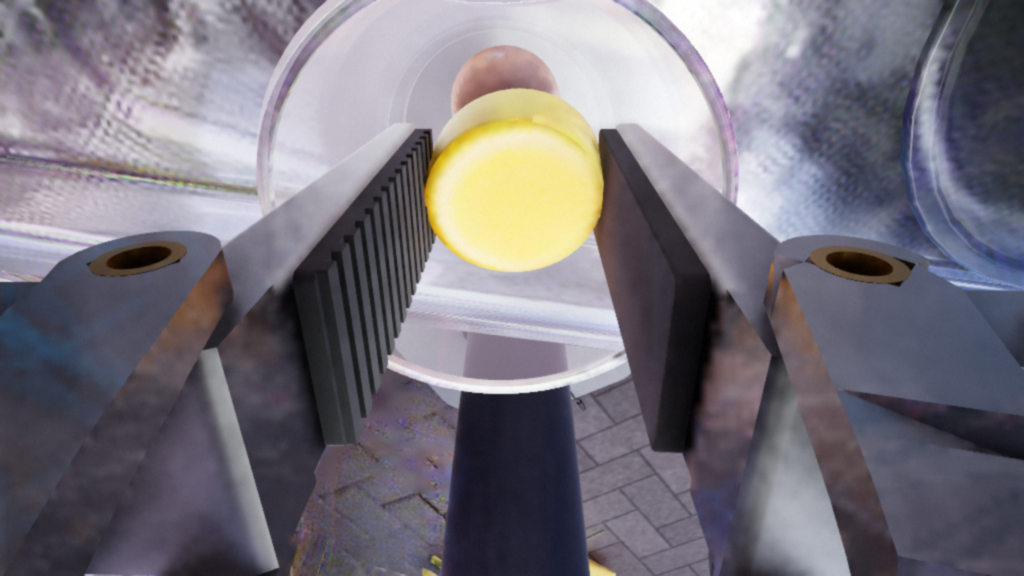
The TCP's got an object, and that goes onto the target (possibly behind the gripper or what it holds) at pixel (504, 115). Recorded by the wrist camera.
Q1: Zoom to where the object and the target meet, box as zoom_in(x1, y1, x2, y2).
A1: zoom_in(410, 50, 660, 300)
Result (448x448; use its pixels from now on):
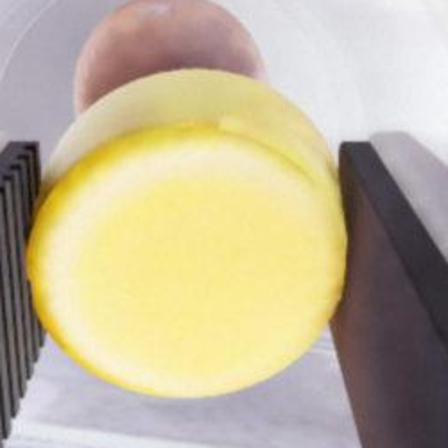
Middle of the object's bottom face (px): x=188, y=208
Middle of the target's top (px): x=168, y=118
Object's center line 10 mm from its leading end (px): x=188, y=258
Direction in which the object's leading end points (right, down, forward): [0.01, -0.66, 0.75]

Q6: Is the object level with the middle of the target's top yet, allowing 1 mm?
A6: No
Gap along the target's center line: 16.7 mm
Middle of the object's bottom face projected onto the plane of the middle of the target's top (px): x=188, y=155
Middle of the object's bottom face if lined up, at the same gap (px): x=165, y=168

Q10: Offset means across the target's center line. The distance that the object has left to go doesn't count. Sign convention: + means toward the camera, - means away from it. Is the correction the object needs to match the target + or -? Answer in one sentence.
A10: The correction is +.

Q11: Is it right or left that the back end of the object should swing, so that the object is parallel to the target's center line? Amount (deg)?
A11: 0°

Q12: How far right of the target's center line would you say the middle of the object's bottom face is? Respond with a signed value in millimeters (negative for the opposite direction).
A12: 2.6

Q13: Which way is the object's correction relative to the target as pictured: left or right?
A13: Left

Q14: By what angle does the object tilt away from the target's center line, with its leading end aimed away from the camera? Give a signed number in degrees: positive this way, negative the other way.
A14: -7

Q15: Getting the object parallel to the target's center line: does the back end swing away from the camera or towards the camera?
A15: Towards
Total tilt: 7°
